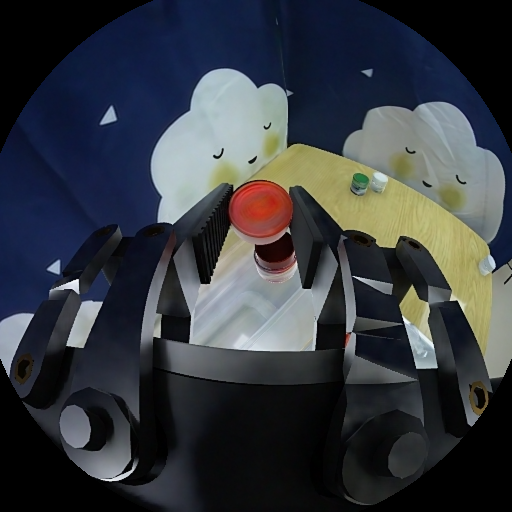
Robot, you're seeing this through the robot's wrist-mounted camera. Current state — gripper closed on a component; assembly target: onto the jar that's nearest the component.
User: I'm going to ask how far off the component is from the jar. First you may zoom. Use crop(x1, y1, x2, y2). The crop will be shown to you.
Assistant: crop(200, 170, 320, 290)
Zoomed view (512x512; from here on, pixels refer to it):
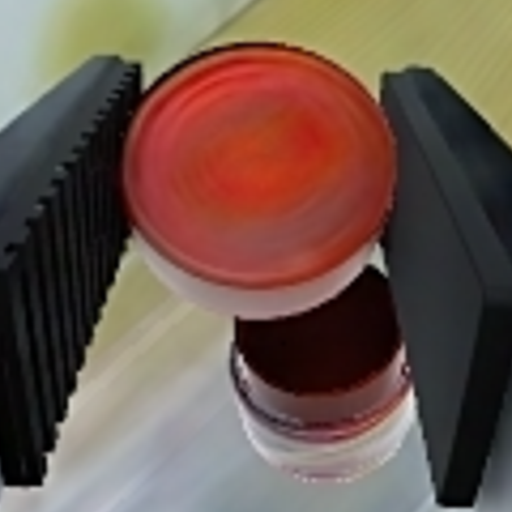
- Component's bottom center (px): [256, 195]
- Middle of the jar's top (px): [319, 320]
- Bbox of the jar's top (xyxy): [233, 251, 406, 397]
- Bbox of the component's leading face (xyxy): [127, 86, 384, 319]
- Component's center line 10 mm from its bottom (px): [256, 160]
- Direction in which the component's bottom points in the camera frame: [0.02, 0.22, 0.97]
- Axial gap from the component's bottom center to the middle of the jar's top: 3.11 cm
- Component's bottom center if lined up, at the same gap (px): [304, 189]
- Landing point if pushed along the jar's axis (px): [280, 324]
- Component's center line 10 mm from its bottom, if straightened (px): [246, 140]
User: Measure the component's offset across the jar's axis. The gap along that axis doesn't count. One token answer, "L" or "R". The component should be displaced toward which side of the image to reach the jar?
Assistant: R
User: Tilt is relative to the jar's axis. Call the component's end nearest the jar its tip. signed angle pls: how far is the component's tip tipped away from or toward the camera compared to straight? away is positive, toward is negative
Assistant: +18°
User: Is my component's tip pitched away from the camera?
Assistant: Yes.
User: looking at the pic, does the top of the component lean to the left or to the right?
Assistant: right
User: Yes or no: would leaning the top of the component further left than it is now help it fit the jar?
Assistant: yes
